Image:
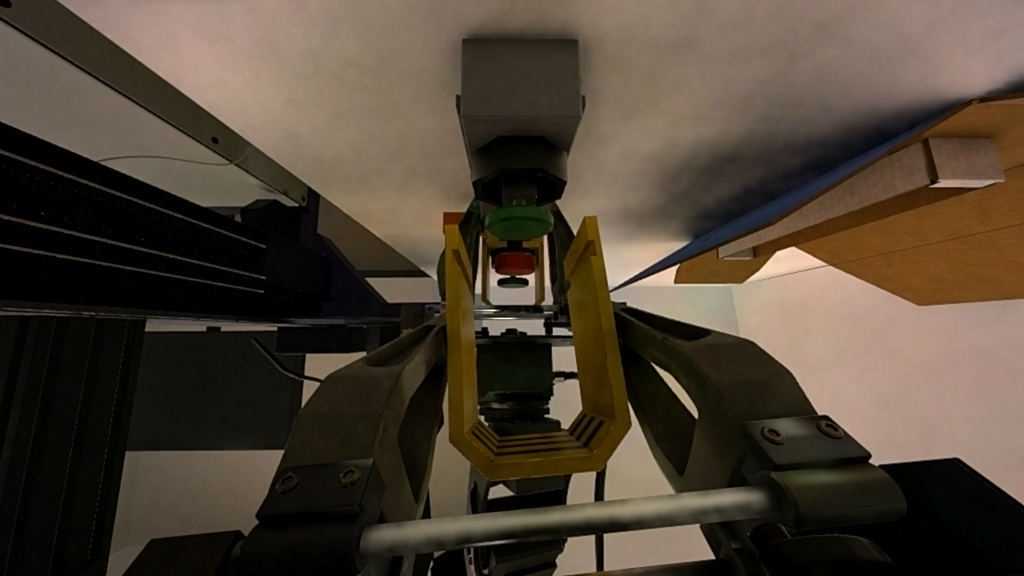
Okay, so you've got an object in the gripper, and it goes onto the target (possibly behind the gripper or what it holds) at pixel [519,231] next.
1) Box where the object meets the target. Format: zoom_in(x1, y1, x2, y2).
zoom_in(370, 90, 750, 470)
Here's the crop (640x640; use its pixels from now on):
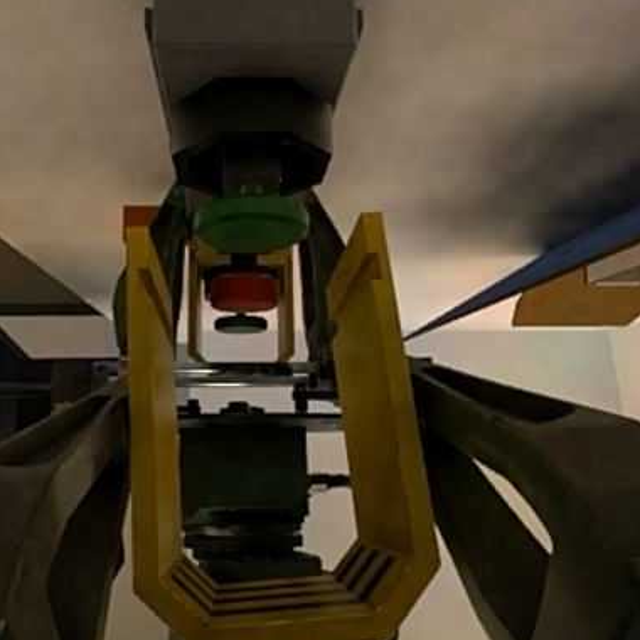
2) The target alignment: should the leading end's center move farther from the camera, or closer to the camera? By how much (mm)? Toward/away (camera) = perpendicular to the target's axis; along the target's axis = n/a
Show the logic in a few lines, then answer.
Leading end at x=251, y=263, target at x=251, y=238
Gap along the axis ≈ 8.5 mm
Pushed straight on, it lands at x=250, y=233
Its miss has a component of 4.5 px closer to the camera
Scale that way ≈ 1.17 px/mm
Offset = 4.5 / 1.17 = 3.8 mm
Final answer: farther, 3.8 mm
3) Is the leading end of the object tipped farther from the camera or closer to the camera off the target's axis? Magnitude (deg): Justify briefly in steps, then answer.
If it were straight, the object would be seen about 74° from end-on
It's seen about 66° from end-on
Its tail end leans 74 - 66 = 8° closer to the camera, so its leading end points farther from the camera
Final answer: farther, 8°
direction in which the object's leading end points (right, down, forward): [-0.08, -0.96, 0.28]
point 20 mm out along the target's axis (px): x=252, y=307
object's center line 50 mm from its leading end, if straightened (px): x=253, y=450
